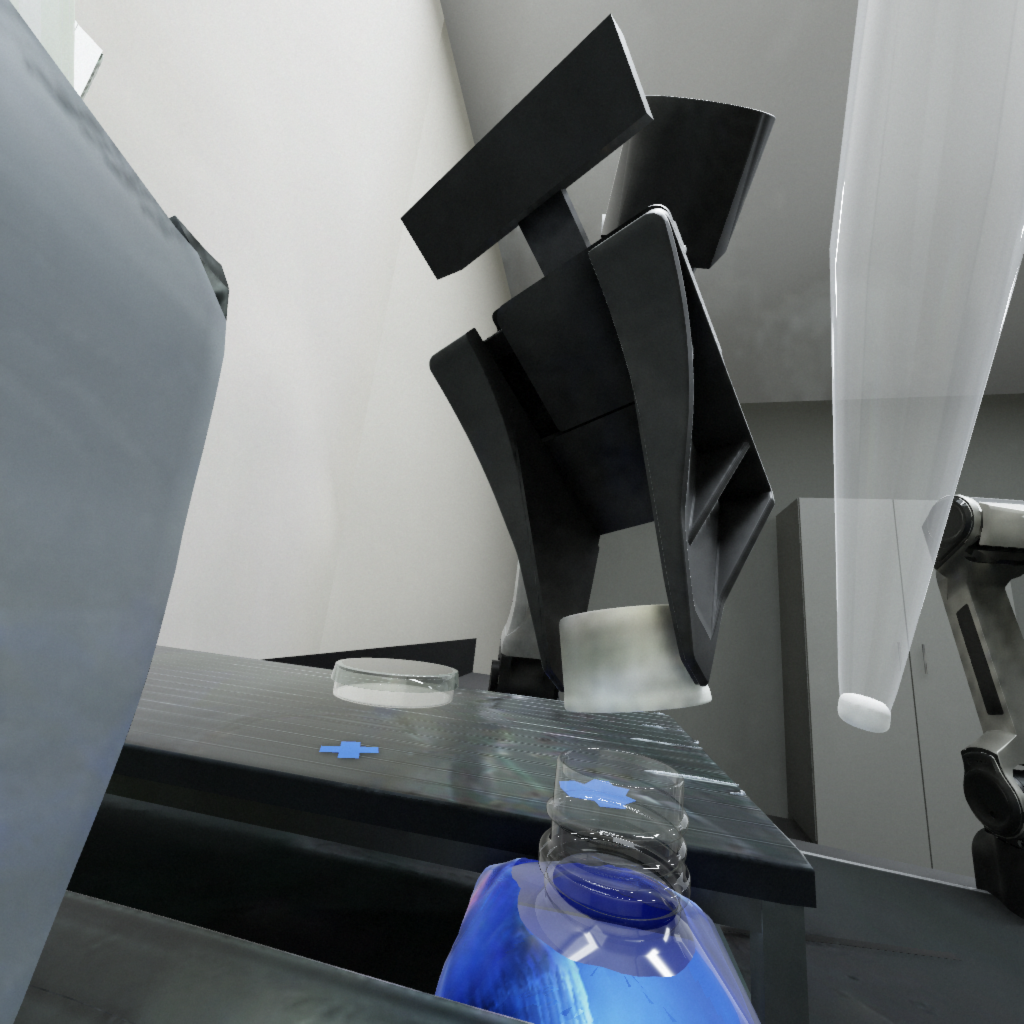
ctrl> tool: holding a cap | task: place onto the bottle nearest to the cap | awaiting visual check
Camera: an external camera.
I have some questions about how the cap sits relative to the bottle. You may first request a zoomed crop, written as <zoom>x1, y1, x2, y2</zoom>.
<zoom>490, 560, 750, 820</zoom>
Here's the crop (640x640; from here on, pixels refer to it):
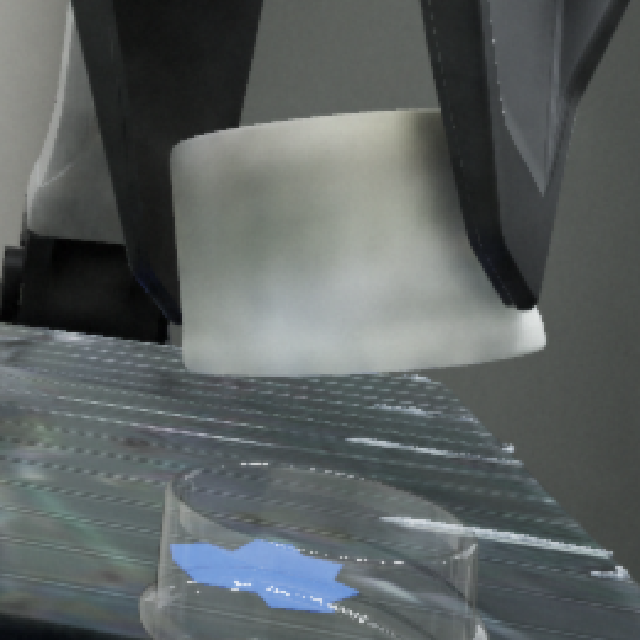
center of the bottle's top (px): [317, 503]
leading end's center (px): [359, 355]
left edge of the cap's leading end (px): [186, 365]
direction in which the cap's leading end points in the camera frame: [0.08, 0.94, -0.34]
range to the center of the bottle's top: 14.3 cm
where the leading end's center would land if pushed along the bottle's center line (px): [354, 507]
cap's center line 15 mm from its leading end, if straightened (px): [363, 220]
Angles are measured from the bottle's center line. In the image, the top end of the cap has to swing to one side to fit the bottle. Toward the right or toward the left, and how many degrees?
Toward the right, 11°
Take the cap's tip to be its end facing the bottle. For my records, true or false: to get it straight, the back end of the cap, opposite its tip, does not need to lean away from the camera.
True
